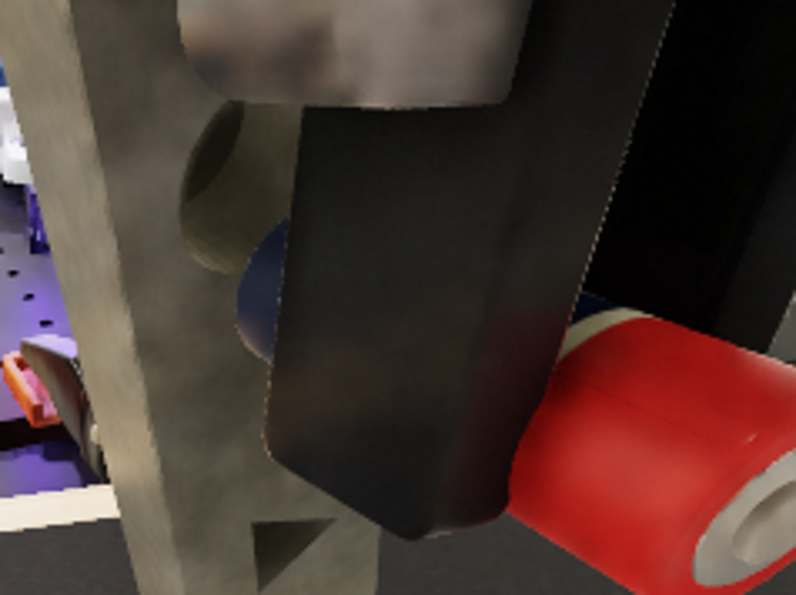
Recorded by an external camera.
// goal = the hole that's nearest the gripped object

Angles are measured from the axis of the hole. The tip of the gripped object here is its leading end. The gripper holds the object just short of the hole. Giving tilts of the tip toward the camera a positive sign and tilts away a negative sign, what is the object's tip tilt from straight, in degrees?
-3.6°
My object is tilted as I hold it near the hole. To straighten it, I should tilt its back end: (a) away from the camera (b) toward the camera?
a
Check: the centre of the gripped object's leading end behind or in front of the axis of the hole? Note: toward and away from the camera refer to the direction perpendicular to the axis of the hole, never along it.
behind
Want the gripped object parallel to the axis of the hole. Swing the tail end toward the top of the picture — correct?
no
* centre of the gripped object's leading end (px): (296, 282)
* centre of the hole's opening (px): (260, 178)
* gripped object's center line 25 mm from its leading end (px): (475, 371)
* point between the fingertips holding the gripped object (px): (457, 457)
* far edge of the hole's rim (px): (314, 216)
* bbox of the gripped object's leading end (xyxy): [231, 200, 361, 356]
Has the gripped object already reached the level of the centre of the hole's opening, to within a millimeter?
no
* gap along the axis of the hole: 12.6 mm
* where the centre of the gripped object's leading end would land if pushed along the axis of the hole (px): (232, 237)
